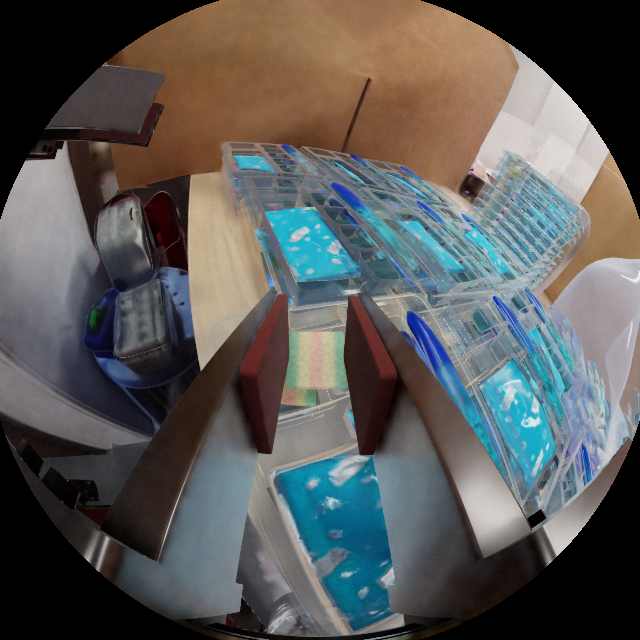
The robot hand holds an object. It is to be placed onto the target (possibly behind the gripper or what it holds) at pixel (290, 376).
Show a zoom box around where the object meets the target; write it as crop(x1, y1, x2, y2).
crop(230, 280, 400, 450)
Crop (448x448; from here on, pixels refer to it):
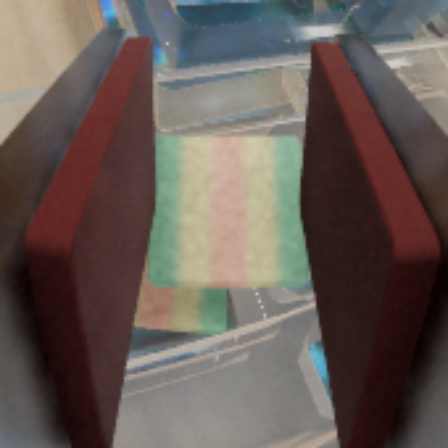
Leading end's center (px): (227, 213)
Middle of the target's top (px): (160, 255)
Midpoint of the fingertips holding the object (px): (229, 125)
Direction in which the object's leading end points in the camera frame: [-0.04, 0.54, 0.84]
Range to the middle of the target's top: 9.1 cm
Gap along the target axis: 11 mm
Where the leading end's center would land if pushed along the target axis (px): (211, 243)
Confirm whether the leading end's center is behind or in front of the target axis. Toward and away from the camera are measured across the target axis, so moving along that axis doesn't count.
Behind
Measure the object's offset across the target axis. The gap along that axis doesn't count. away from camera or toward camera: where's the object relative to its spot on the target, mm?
away from camera, 5 mm
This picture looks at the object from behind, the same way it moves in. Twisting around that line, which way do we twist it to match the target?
Clockwise.
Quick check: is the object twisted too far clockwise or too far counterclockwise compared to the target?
counterclockwise
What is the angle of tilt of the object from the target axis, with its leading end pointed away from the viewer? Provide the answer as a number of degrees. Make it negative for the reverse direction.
7.9
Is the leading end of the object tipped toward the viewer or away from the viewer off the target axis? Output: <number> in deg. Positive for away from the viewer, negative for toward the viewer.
7.9
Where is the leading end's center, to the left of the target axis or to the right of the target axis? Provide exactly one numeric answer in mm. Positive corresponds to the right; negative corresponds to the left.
6
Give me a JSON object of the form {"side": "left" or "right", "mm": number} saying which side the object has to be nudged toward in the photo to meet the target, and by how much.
{"side": "left", "mm": 6}
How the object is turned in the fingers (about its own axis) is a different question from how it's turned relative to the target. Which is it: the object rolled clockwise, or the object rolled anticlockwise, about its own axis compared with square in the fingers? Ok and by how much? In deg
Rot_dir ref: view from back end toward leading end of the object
Anticlockwise, 1.4 degrees
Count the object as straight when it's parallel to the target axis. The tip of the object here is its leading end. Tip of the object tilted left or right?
Right
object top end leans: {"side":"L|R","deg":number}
{"side":"L","deg":9.5}
